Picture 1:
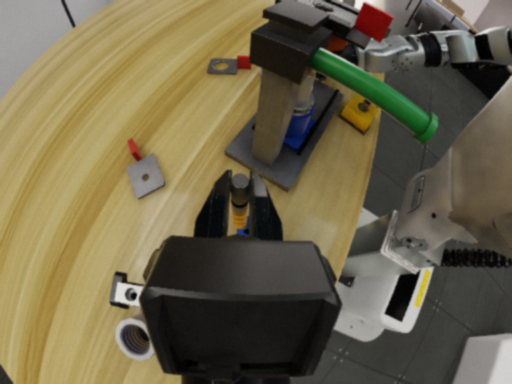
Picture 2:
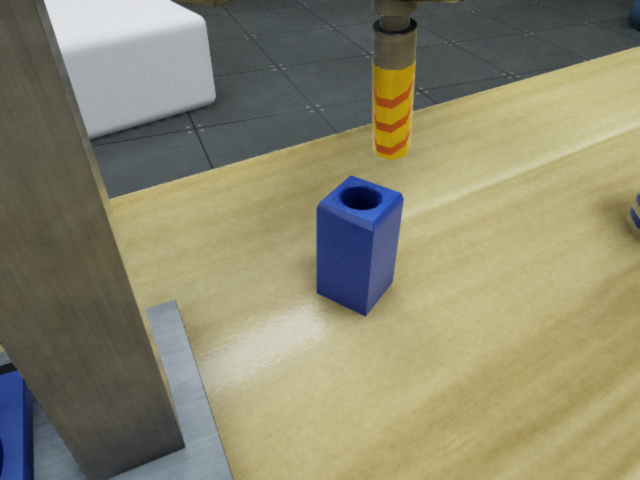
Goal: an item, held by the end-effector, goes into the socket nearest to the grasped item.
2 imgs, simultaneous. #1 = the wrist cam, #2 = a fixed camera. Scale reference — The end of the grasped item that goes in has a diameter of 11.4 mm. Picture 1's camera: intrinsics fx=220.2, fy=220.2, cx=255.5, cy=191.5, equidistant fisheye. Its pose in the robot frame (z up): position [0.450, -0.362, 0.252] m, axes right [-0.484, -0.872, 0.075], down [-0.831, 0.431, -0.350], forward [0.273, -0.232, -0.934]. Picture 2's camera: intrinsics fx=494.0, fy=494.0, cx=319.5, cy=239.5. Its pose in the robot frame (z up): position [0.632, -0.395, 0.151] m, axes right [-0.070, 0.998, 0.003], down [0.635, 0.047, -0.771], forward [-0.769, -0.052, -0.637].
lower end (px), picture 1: (239, 222)
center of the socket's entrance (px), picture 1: (249, 227)
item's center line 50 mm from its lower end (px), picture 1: (240, 193)
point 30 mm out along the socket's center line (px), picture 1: (251, 220)
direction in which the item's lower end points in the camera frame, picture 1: [-0.07, 0.49, 0.87]
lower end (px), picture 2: (391, 149)
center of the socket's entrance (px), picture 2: (361, 197)
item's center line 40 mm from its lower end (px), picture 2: (394, 29)
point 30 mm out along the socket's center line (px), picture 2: (366, 121)
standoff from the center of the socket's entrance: 22.7 mm
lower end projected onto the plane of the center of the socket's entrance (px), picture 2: (385, 205)
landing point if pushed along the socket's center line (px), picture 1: (239, 227)

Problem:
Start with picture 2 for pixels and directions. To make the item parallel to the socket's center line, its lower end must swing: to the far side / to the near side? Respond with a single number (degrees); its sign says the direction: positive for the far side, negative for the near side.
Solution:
-8

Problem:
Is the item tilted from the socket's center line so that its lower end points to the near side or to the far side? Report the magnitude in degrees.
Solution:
far side, 8°

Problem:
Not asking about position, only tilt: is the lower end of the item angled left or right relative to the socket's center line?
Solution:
right

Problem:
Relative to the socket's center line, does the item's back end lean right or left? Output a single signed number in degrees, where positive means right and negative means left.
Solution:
-4

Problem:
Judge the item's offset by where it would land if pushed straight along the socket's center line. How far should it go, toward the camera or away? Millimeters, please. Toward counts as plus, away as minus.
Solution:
-3.8 mm
